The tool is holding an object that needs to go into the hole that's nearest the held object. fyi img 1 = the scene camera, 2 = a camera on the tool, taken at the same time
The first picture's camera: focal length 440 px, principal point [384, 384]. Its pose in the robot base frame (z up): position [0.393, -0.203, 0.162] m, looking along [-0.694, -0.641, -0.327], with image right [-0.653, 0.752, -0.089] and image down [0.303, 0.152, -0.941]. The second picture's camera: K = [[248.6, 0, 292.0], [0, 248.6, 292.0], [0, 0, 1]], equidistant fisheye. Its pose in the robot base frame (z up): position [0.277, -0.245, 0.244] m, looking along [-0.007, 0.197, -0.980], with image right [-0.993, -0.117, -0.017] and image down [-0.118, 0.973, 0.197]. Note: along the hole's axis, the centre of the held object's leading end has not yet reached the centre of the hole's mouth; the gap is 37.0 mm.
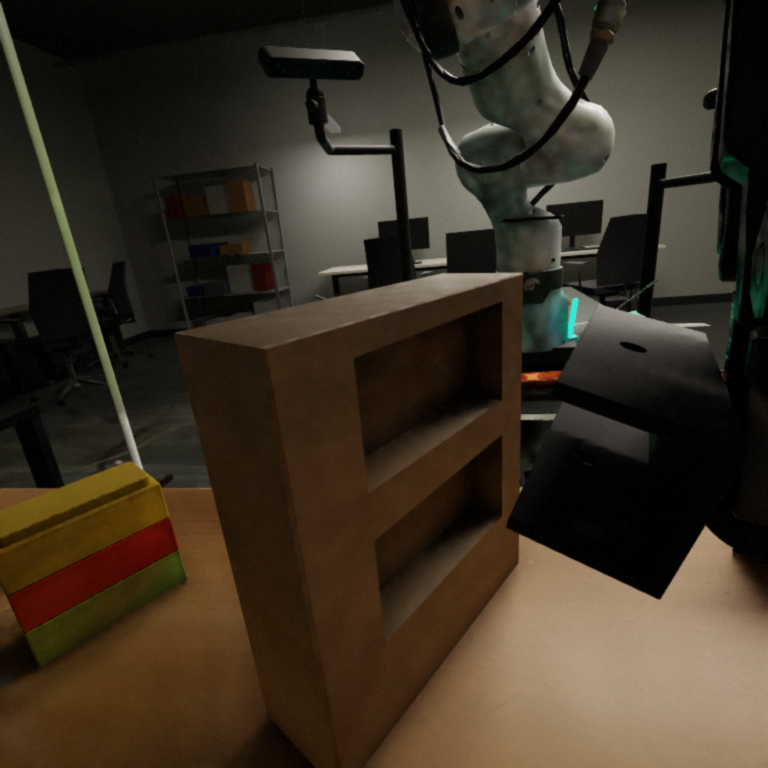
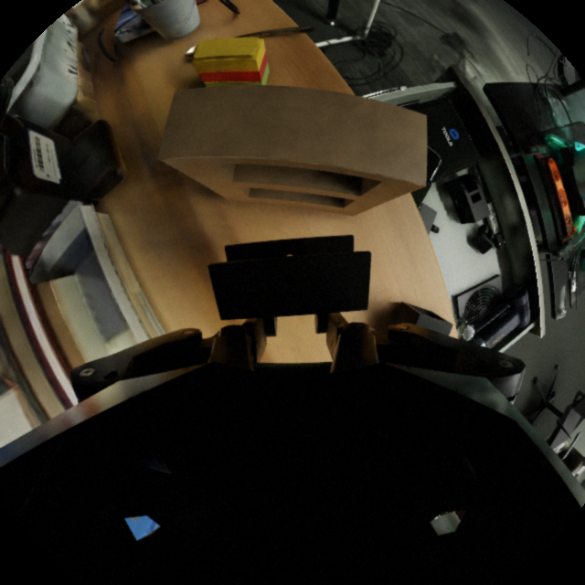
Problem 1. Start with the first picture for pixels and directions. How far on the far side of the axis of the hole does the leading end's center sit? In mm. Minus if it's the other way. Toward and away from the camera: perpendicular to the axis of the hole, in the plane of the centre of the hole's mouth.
-1.1
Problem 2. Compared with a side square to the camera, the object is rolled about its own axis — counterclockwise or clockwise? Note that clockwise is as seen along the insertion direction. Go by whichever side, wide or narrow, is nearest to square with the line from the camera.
counterclockwise
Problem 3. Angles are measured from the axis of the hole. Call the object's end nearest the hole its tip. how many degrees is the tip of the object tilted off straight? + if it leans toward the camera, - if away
+16°
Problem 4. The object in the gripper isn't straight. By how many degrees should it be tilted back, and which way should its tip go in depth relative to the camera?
16°, tip away from the camera
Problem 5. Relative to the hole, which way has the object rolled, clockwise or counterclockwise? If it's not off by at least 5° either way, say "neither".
neither
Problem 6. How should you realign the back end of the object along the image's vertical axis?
Tilt it up
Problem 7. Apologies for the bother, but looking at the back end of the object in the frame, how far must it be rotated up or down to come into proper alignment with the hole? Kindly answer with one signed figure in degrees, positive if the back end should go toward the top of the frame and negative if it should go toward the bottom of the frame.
+9°
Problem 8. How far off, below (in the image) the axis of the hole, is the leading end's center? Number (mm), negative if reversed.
-2.5
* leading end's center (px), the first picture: [560, 394]
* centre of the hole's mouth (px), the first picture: [445, 383]
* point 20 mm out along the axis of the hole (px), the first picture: [502, 393]
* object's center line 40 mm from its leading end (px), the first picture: [734, 451]
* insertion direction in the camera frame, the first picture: [-0.75, -0.15, 0.64]
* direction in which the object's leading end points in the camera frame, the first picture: [-0.86, -0.33, 0.39]
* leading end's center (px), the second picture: [288, 247]
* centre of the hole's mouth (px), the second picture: [296, 178]
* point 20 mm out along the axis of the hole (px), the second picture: [292, 215]
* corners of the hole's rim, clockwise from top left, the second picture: [212, 162], [382, 181], [361, 196], [232, 181]
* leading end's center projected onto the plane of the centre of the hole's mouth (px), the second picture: [296, 177]
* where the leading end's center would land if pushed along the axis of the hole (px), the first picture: [444, 375]
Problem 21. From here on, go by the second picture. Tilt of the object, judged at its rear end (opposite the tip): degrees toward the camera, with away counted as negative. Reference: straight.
-15°
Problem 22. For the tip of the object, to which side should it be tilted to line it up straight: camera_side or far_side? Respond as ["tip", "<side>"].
["tip", "far_side"]
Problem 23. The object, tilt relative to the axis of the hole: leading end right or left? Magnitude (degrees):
left, 11°
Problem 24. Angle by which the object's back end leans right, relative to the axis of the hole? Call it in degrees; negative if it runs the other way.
11
